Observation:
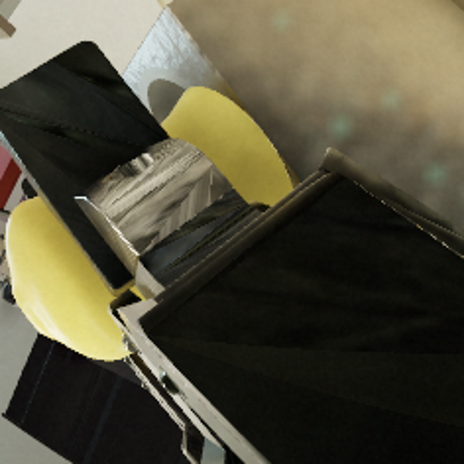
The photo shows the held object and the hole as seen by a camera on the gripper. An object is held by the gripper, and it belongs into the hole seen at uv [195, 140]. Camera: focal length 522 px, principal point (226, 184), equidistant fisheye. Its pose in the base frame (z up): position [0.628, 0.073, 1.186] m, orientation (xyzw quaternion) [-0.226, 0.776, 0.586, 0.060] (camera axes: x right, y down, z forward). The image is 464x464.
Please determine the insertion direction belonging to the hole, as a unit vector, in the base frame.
[-0.43, 0.00, -0.90]

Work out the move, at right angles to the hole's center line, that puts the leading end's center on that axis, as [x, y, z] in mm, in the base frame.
[9.0, 21.0, -4.3]

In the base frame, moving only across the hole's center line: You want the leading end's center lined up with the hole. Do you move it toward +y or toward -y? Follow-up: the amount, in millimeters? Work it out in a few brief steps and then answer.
Move toward the bottom of the picture ≈ -9.0 mm, along [-0.90, 0.05, 0.43]
Move further from the camera ≈ 21.5 mm, along [0.04, 1.00, -0.02]
y: -9.0 × 0.05 + 21.5 × 1.0 = 21.0 mm
Answer: 21.0 mm +y

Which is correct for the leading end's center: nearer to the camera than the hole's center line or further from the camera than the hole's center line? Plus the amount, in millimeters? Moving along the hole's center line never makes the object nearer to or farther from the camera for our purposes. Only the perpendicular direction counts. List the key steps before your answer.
Leading end at (236, 161), hole at (195, 140)
Gap along the axis ≈ 4.4 mm
Pushed straight in, it lands at (251, 148)
Its miss has a component of 38.2 px nearer to the camera
Scale that way ≈ 1.78 px/mm
Offset = 38.2 / 1.78 = 21.5 mm
Answer: 21.5 mm nearer

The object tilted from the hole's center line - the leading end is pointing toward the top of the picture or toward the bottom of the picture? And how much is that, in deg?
4 degrees down

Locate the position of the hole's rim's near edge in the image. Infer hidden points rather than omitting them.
(217, 119)

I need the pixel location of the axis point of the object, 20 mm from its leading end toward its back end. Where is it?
(156, 219)

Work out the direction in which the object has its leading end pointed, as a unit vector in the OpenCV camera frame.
[0.75, -0.55, 0.37]

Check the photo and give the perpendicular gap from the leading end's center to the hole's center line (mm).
23.3
